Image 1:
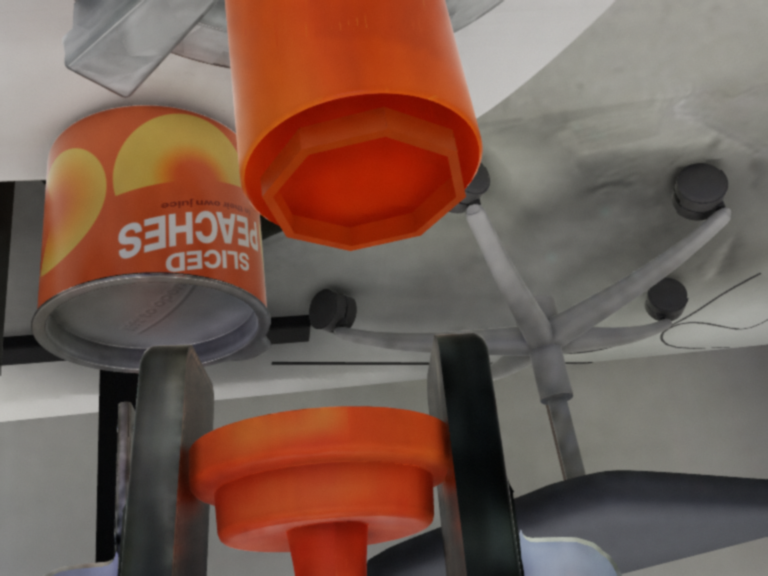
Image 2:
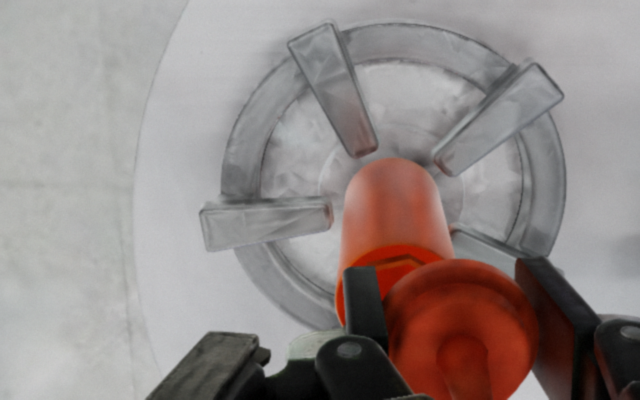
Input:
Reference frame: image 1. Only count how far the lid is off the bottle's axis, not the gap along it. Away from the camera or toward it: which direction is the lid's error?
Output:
Away from the camera.

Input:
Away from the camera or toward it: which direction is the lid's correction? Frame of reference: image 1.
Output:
Toward the camera.

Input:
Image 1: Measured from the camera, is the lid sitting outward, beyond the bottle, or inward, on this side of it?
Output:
Outward

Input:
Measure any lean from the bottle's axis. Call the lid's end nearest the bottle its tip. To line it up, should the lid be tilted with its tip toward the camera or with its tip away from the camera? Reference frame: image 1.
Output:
Tilt it 2.7° with its tip away from the camera.

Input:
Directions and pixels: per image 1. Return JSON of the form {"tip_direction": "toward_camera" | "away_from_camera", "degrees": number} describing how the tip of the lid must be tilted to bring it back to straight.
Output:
{"tip_direction": "away_from_camera", "degrees": 2.7}

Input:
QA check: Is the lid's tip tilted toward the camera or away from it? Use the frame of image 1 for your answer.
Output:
The tip is tilted 2.7° toward the camera.

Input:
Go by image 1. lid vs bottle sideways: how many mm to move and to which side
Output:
10.5 mm, right

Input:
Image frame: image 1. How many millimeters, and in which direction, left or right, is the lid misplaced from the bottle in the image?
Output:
10.5 mm, left

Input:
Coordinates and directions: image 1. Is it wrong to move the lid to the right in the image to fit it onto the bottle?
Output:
No

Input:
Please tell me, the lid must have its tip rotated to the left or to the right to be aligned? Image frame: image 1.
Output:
To the left.

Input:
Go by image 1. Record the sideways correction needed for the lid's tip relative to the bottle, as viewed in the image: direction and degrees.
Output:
Left, 3.4°

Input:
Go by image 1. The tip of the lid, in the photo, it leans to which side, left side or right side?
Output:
right
